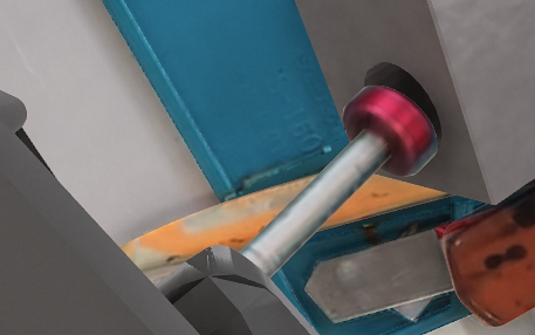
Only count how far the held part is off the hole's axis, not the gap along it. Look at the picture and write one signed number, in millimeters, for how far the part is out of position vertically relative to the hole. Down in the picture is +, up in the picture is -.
+1 mm
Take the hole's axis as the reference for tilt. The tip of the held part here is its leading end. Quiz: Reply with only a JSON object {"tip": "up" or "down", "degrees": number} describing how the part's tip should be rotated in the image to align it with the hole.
{"tip": "down", "degrees": 11}
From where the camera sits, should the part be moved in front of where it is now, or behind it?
behind
